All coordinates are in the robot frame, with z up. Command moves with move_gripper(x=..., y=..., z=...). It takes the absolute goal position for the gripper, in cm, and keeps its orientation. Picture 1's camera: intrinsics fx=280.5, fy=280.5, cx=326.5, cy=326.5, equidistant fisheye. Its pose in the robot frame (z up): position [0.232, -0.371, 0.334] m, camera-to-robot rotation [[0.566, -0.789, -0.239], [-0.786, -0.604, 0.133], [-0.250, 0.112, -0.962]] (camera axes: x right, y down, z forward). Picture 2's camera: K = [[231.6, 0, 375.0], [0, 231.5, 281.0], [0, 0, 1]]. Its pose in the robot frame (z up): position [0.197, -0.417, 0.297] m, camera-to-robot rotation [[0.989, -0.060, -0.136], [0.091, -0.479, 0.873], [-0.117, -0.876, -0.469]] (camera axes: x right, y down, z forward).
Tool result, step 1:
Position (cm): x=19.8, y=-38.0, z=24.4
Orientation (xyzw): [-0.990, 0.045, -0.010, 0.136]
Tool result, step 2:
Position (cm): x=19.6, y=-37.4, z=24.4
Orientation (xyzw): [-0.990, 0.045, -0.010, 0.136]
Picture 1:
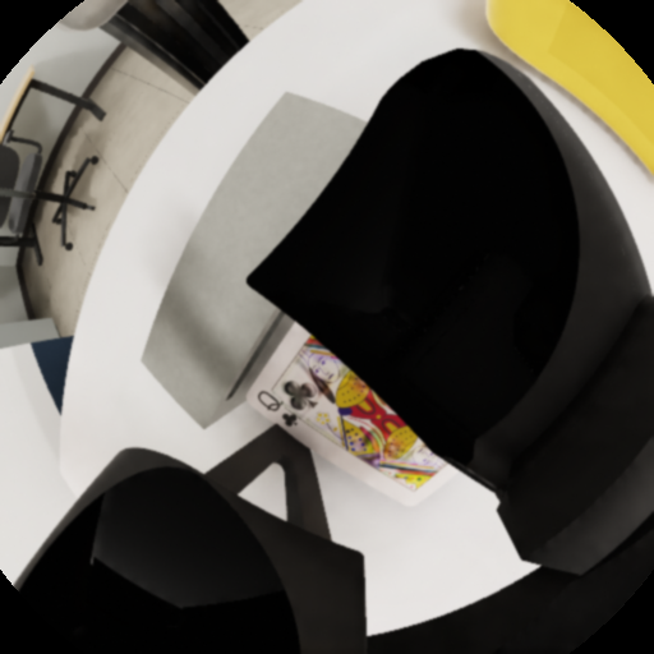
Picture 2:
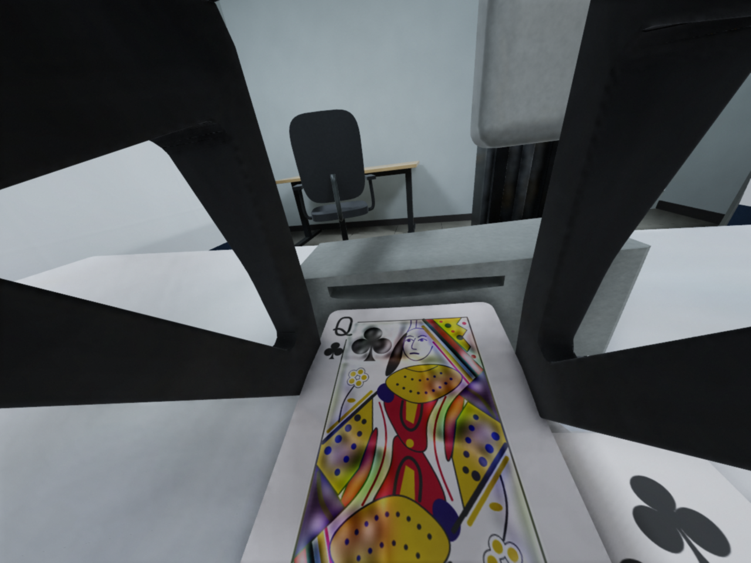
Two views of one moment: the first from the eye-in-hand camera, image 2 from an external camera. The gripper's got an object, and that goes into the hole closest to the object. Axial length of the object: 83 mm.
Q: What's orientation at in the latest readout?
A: [-0.990, 0.045, -0.010, 0.136]

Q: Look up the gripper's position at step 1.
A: x=19.8, y=-38.0, z=24.4

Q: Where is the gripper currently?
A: x=19.6, y=-37.4, z=24.4
